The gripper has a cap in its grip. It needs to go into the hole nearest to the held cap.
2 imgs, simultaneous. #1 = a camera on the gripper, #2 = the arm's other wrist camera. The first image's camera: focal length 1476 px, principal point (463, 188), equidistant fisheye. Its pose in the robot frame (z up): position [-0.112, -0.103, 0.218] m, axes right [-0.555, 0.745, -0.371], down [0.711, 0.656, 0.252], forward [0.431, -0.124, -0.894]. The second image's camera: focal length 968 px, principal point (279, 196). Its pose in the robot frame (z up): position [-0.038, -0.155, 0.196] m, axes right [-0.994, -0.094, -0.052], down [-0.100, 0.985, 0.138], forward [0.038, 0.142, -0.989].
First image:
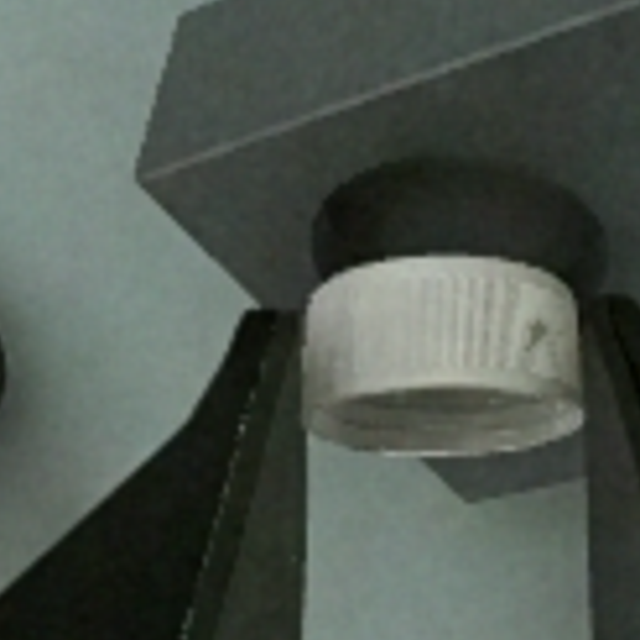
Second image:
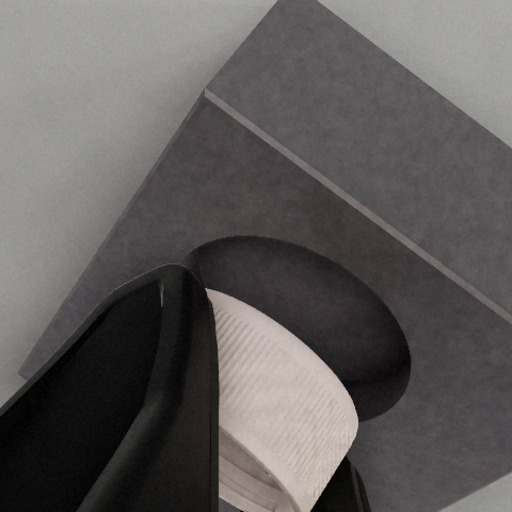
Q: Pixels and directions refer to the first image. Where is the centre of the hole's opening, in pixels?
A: (459, 257)
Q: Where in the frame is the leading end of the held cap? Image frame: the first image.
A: (440, 298)
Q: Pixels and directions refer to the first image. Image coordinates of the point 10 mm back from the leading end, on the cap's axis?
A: (442, 387)
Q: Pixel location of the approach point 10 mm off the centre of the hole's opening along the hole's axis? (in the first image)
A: (452, 330)
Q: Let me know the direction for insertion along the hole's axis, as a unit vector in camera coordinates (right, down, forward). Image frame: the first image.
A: [0.07, -0.75, 0.66]
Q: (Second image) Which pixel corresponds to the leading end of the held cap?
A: (264, 360)
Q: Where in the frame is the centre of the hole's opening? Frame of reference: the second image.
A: (286, 336)
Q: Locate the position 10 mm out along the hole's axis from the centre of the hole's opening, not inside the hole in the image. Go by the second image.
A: (256, 392)
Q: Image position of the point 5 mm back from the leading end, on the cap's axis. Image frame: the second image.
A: (241, 391)
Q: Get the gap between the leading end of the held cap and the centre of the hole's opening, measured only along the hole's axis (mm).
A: 6
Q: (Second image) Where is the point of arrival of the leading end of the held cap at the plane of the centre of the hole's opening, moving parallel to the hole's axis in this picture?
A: (282, 327)
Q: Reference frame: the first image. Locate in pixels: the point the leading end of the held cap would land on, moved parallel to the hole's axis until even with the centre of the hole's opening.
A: (444, 255)
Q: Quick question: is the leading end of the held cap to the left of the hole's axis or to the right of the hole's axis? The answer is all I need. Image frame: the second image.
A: left
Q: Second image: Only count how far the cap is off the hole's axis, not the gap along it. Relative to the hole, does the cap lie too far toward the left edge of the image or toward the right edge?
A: It lies too far toward the left edge.
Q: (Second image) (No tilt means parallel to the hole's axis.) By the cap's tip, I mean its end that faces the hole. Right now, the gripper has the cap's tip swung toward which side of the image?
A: Right
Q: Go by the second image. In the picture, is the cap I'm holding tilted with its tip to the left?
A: No
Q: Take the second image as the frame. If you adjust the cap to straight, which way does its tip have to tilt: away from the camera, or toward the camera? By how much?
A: Away from the camera, 17 degrees
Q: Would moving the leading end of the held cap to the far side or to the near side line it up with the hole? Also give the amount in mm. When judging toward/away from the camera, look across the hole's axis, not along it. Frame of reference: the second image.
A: 1 mm to the far side
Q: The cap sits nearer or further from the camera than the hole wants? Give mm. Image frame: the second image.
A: Nearer, 1 mm.
